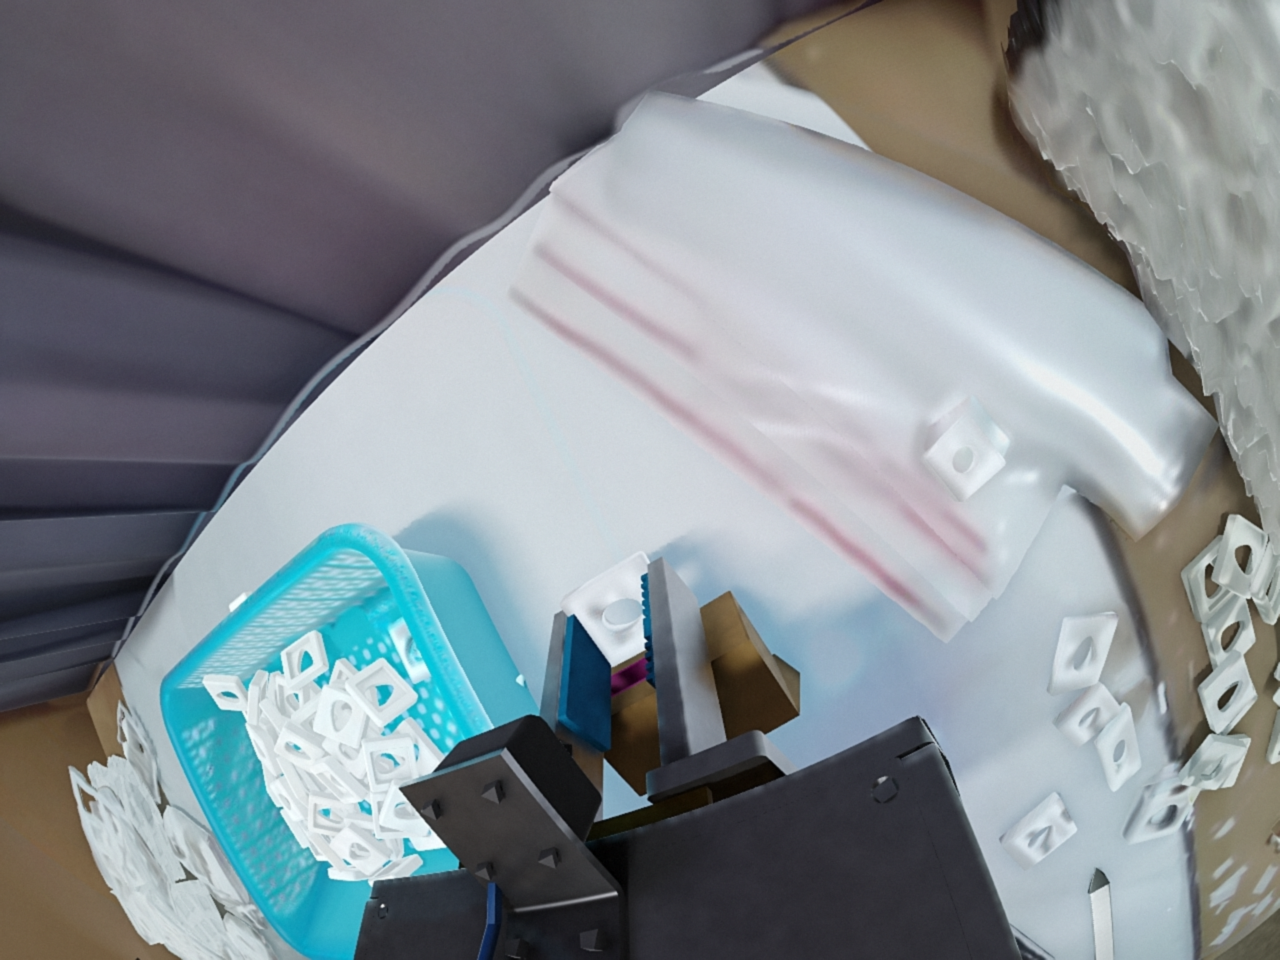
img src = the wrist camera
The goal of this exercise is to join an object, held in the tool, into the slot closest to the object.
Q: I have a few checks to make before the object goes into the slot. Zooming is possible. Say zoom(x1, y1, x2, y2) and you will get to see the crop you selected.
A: zoom(480, 510, 710, 740)
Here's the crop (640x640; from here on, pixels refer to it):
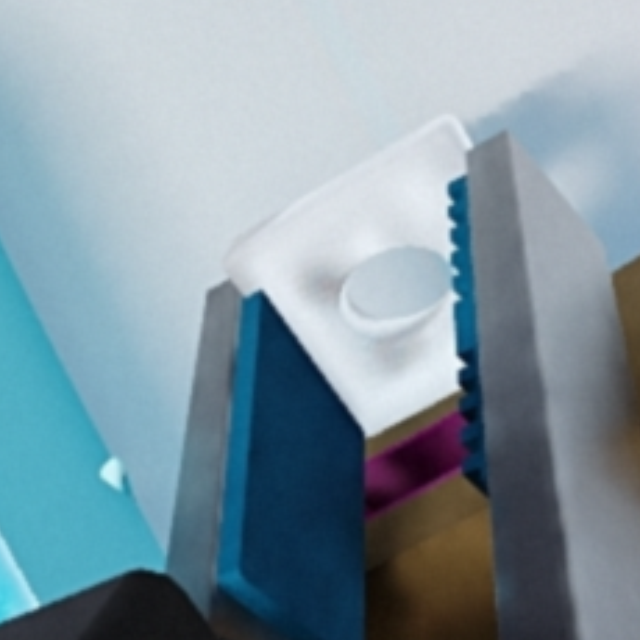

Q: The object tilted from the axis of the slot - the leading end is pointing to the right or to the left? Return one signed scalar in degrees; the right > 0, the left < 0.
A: -1

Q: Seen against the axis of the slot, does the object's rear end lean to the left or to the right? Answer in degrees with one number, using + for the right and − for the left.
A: 1

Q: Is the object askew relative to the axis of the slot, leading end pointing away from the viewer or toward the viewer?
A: toward

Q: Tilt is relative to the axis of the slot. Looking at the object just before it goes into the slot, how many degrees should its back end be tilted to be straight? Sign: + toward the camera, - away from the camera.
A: +4°

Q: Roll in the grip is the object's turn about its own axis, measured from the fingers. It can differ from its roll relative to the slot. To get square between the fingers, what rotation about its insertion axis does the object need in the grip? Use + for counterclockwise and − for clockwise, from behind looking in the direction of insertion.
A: -5°

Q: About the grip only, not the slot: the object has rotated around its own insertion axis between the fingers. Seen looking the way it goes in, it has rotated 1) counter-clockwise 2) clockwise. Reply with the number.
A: 1

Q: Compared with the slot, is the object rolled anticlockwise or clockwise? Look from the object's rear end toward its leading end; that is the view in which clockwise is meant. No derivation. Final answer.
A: clockwise

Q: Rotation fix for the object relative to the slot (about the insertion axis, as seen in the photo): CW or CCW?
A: CCW

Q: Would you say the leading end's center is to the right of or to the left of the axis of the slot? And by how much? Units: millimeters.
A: 4.3 mm right

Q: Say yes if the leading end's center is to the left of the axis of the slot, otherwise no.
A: no
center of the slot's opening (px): (465, 436)
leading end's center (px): (465, 377)
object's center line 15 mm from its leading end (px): (398, 282)
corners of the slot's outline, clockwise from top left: (343, 477), (591, 339), (600, 387), (338, 531)
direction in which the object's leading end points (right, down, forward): [0.54, 0.84, 0.10]
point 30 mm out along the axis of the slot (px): (328, 252)
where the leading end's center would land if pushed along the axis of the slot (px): (492, 414)
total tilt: 4 deg
